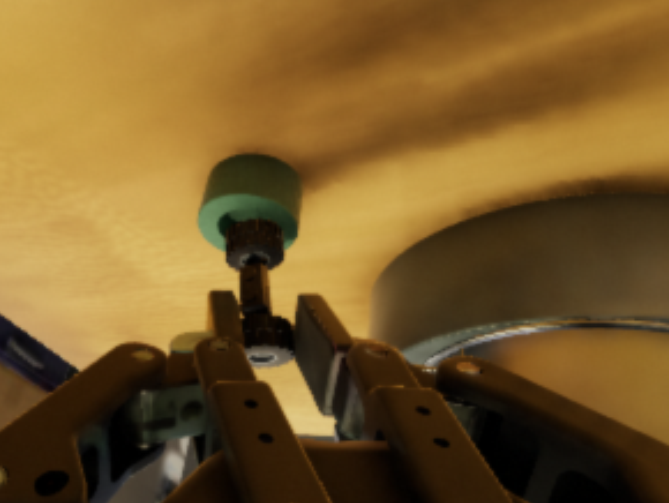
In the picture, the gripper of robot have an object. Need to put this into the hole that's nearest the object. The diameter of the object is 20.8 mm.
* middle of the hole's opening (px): (246, 228)
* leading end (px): (253, 233)
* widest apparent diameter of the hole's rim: 59 px
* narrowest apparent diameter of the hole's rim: 37 px
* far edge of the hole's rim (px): (243, 246)
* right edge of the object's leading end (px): (282, 233)
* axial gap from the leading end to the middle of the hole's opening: 4 mm
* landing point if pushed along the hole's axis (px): (254, 226)
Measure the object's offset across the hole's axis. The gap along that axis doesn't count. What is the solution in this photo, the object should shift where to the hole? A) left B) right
A
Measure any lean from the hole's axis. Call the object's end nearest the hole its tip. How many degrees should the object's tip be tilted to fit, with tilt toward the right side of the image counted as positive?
12°
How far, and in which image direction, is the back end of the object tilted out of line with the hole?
12° to the right
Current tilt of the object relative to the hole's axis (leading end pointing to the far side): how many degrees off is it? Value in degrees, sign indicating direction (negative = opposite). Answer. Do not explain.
-3
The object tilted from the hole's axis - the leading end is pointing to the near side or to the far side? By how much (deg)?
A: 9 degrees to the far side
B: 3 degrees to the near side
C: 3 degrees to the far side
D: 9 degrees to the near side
B
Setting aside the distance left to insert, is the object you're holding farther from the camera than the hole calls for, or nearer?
Nearer
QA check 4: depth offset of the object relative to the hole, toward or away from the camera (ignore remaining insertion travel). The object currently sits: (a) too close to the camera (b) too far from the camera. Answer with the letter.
a
